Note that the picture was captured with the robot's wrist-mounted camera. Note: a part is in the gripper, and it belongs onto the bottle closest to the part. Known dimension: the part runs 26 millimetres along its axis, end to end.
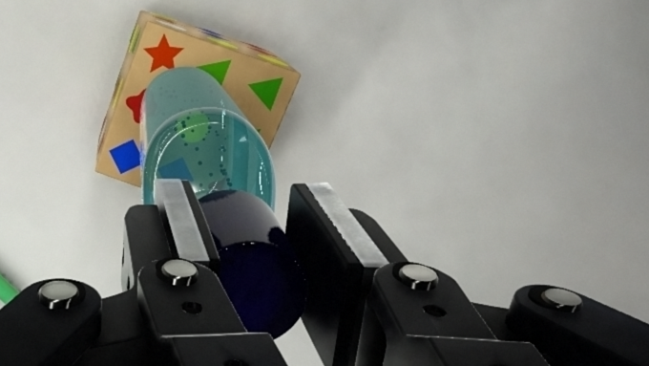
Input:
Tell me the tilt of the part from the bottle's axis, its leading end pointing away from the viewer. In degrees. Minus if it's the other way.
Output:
-7
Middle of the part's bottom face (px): x=226, y=236
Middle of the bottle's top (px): x=213, y=224
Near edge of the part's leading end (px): x=212, y=191
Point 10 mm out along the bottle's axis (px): x=217, y=239
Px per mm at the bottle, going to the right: 4.4
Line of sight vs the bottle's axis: 19°
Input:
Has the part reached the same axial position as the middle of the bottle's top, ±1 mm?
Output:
No
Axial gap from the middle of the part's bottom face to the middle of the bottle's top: 9 mm
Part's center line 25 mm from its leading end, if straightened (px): x=241, y=280
